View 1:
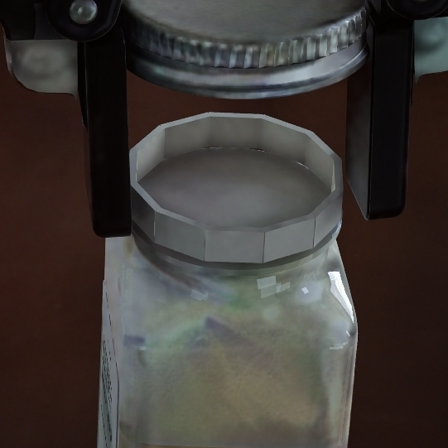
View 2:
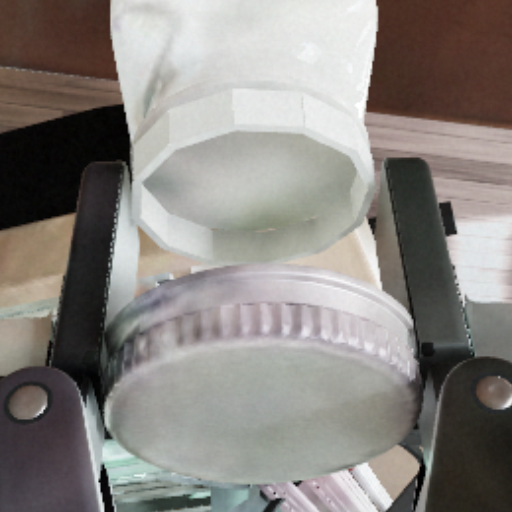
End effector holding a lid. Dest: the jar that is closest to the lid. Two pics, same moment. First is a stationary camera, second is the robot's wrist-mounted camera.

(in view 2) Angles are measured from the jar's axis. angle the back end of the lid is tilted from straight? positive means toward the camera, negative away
+5°
